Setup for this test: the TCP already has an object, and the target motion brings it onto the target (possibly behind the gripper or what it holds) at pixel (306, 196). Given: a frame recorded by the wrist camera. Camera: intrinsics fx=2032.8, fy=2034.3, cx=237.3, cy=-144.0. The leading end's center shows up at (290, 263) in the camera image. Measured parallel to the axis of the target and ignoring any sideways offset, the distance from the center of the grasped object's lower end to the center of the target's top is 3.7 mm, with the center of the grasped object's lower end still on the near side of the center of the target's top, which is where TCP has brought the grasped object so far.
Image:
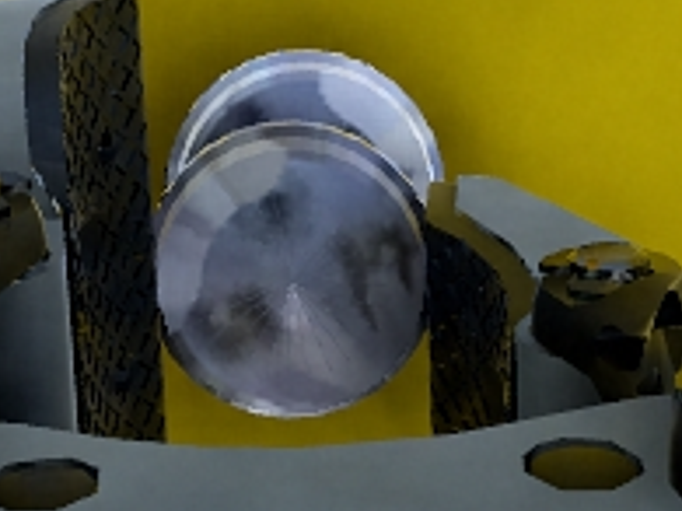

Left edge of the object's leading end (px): (145, 263)
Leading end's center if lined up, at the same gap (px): (306, 202)
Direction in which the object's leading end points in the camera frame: [0.01, -0.04, 1.00]
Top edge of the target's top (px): (305, 68)

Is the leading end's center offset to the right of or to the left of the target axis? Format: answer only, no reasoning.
Left

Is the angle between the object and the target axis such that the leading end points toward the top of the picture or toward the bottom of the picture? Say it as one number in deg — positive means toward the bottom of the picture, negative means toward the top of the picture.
-4
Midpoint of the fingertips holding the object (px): (291, 266)
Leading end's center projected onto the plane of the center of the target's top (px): (290, 256)

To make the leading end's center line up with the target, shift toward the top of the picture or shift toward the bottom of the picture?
Up

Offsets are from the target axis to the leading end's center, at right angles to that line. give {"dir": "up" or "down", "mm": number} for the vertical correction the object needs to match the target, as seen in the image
{"dir": "up", "mm": 5.4}
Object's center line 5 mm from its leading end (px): (291, 277)

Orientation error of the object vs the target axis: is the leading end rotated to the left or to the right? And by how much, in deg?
0°

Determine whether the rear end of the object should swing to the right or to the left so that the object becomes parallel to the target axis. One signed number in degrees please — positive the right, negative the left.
0
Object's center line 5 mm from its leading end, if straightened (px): (291, 273)
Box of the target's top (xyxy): [178, 70, 432, 324]
